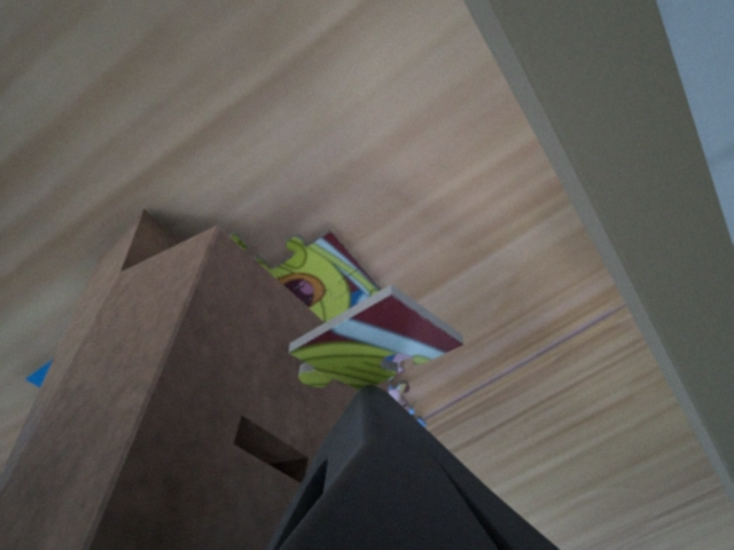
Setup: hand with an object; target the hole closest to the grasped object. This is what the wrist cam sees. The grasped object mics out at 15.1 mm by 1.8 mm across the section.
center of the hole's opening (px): (273, 451)
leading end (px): (305, 379)
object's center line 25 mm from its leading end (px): (428, 316)
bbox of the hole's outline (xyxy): [233, 415, 308, 484]
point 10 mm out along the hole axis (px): (318, 443)
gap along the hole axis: 14.5 mm
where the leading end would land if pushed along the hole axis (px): (240, 396)
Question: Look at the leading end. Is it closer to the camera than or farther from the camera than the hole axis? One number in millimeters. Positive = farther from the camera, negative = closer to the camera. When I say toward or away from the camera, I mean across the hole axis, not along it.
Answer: -5.9
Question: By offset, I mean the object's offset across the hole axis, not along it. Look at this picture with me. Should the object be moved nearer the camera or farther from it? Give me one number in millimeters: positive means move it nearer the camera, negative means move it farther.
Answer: -5.9 mm
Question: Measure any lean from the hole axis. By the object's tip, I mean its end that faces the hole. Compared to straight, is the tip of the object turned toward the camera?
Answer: No
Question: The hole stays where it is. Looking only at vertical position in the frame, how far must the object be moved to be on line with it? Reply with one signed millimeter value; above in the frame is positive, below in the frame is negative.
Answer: -10.3 mm
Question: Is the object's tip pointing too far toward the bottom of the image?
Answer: Yes
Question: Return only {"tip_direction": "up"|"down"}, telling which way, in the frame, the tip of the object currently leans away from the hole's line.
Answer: {"tip_direction": "down"}
